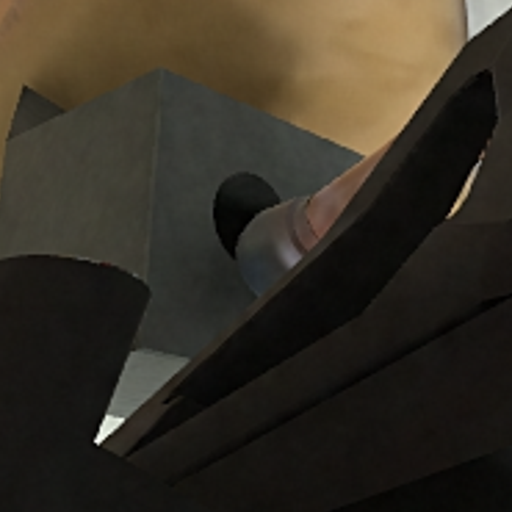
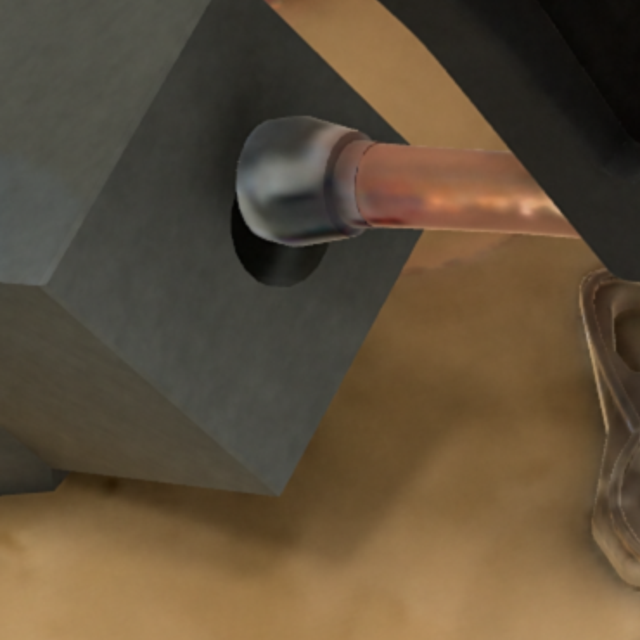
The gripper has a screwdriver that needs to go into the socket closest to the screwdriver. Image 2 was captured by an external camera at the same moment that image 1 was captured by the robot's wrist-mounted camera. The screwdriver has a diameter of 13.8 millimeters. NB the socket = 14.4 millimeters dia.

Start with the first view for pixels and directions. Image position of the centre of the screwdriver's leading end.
(266,270)
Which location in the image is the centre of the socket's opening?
(251,220)
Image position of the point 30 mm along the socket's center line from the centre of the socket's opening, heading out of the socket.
(408,170)
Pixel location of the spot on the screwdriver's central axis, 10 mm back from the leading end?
(309,239)
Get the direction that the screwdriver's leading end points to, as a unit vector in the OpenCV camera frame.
[-0.61, 0.43, 0.67]
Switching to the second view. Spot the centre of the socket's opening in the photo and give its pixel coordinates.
(282,220)
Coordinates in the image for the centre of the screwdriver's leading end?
(257,178)
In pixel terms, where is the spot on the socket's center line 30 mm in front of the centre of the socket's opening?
(472,231)
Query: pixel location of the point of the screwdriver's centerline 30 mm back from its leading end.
(495,191)
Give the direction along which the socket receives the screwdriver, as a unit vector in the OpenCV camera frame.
[-0.72, -0.04, 0.69]
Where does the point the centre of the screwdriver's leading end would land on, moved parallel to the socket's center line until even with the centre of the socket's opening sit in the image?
(235,177)
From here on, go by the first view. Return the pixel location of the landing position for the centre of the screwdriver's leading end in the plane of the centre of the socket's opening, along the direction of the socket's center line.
(249,275)
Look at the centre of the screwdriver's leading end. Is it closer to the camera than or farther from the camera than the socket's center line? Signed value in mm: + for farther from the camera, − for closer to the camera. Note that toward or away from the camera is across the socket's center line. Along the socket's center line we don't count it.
-3.6
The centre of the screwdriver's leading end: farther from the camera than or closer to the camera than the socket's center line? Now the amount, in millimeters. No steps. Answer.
closer, 3.6 mm
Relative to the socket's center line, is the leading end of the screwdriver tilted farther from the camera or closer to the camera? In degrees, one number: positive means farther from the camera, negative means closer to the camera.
1
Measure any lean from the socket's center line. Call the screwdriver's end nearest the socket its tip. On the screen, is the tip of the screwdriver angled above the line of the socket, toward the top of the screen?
No
